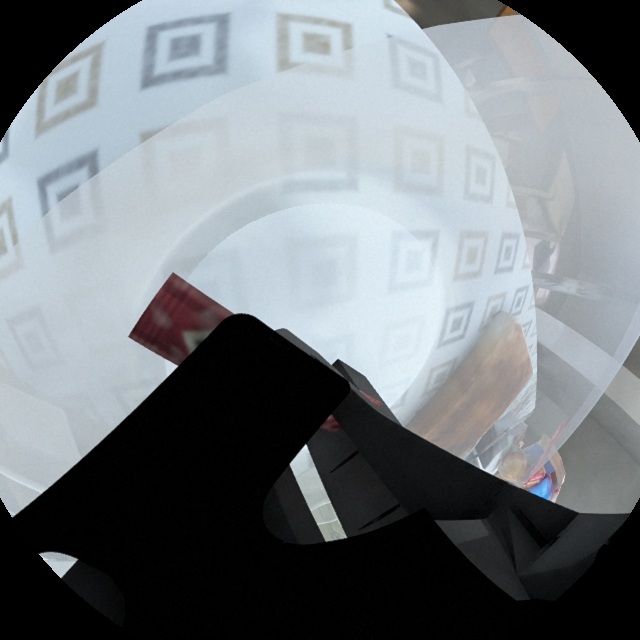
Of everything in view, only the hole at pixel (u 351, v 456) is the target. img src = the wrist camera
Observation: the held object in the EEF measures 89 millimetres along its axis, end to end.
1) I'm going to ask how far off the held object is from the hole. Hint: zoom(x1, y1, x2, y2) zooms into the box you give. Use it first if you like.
zoom(180, 250, 480, 550)
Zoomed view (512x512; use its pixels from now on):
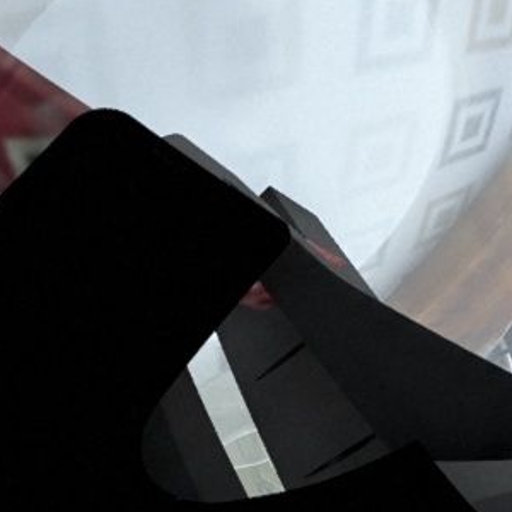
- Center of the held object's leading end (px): [303, 288]
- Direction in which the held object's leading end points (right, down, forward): [0.66, 0.51, 0.55]
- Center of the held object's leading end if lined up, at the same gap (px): [281, 350]
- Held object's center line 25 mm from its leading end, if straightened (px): [236, 260]
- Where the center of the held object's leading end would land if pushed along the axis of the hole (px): [313, 292]
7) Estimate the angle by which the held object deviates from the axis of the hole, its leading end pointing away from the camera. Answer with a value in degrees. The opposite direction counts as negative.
-1
